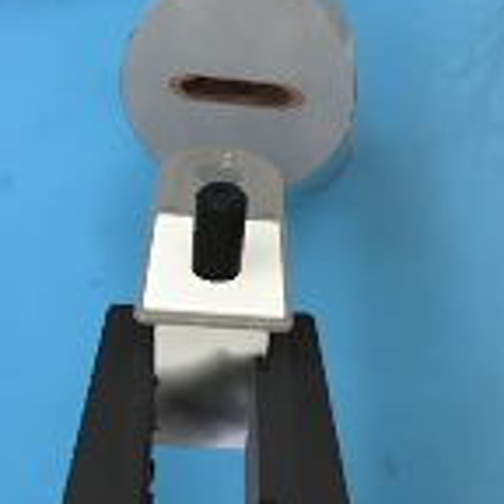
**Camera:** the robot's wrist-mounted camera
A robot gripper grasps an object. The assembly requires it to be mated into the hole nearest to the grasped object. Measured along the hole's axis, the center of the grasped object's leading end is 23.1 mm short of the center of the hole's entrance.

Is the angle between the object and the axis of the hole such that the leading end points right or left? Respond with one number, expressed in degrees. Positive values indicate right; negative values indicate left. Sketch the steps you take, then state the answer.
Leading end at (221, 149)
30 mm back along its center line: (215, 267)
If it were straight, that would be at (193, 257)
The difference has a component of 23.6 px right
At about 8.58 px/mm, that's 23.6 / 8.58 = 2.8 mm
Its rear end leans asin(2.8 / 30) = 5° that way, so its leading end points left
Answer: -5
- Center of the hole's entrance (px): (236, 92)
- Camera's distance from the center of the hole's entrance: 15.6 cm
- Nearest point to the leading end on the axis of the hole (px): (221, 150)
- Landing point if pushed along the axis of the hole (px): (235, 90)
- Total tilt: 5 degrees
